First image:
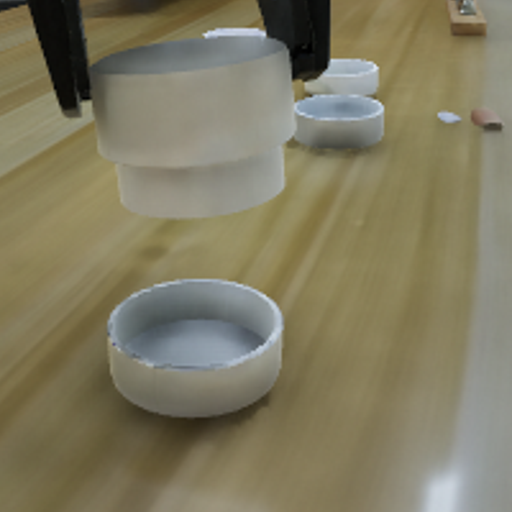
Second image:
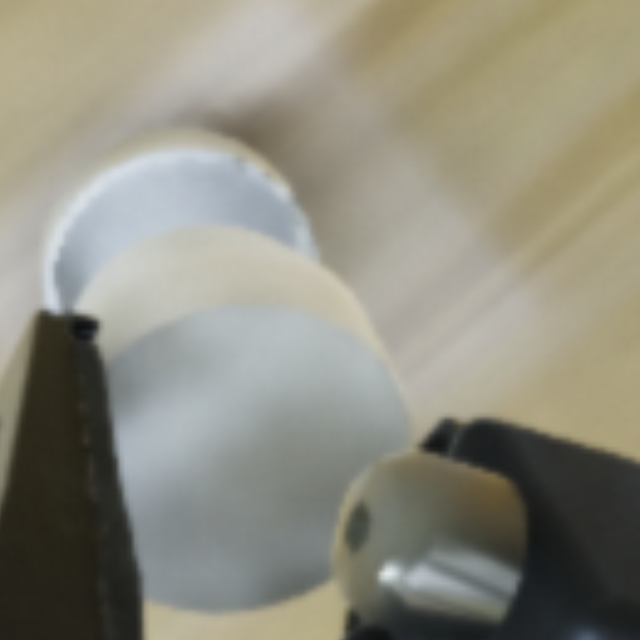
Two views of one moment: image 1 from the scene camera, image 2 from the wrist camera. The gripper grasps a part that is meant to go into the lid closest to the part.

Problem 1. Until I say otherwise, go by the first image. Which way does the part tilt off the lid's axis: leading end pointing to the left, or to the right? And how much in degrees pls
Right, 3.4 deg
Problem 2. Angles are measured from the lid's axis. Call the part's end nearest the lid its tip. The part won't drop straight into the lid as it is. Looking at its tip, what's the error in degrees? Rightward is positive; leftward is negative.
+3.4°
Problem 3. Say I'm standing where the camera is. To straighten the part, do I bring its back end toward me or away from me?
Toward
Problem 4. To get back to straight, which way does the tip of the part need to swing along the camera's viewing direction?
Away from the camera
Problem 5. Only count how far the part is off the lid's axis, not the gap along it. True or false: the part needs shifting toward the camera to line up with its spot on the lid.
False
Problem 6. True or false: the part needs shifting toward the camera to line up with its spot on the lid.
False
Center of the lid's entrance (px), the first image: (194, 320)
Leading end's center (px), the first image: (202, 188)
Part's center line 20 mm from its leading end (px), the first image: (189, 75)
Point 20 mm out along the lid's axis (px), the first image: (191, 224)
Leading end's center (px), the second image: (201, 351)
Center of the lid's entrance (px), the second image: (183, 283)
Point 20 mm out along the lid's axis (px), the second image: (202, 345)
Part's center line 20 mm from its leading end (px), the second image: (231, 446)
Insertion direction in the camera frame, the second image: [-0.14, -0.35, 0.93]
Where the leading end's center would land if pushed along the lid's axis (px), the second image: (174, 263)
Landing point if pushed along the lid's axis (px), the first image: (206, 324)
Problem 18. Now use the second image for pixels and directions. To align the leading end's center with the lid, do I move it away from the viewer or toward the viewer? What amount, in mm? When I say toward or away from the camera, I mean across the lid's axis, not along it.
Away, 2.7 mm
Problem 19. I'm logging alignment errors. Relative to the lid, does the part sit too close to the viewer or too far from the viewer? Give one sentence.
It sits too close to the viewer.
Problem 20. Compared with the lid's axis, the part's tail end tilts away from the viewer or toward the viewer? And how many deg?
Away, 4.7 deg
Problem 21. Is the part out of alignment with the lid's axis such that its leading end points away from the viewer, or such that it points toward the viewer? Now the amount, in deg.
Toward, 4.7 deg
